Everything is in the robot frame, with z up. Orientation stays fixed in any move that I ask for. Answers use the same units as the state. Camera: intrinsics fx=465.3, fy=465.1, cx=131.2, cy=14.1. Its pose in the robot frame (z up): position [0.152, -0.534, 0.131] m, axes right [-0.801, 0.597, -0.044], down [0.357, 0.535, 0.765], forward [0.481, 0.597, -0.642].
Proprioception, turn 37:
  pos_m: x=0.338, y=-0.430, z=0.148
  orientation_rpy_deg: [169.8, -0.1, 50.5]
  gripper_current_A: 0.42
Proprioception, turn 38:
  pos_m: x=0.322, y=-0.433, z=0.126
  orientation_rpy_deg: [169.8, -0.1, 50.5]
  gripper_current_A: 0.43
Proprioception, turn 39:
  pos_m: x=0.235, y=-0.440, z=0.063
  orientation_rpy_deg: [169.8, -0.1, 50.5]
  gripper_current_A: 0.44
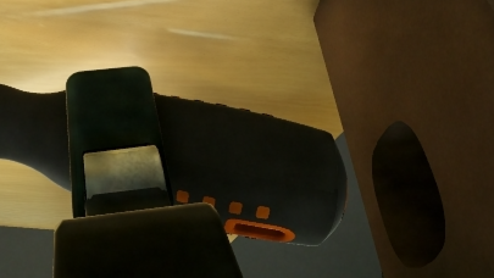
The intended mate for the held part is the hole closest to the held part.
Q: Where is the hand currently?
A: x=0.235, y=-0.440, z=0.063
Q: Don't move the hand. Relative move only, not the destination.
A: x=0.000, y=0.000, z=0.000
